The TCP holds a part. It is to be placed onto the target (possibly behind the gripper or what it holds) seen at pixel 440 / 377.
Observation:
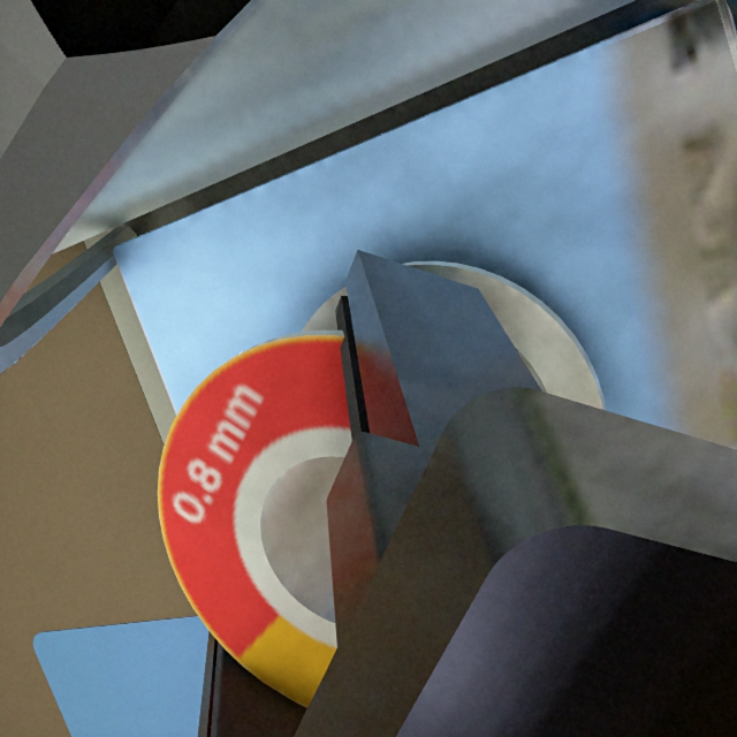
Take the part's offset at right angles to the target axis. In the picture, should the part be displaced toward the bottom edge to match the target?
No

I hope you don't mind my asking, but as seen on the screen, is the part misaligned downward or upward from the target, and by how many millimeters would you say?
Downward, 6.2 mm

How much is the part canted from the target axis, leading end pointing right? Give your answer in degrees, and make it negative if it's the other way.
-3

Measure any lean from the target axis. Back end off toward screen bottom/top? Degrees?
Toward screen bottom, 2°

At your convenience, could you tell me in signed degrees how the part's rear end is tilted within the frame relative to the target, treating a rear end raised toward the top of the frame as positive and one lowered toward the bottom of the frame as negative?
-2°
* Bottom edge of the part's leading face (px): [436, 566]
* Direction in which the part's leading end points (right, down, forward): [0.34, -0.31, 0.89]
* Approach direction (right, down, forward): [0.40, -0.27, 0.88]
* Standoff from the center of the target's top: 3.2 mm
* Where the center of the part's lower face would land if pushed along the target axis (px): [445, 416]
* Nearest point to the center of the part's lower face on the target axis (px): [433, 383]
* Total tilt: 4 deg
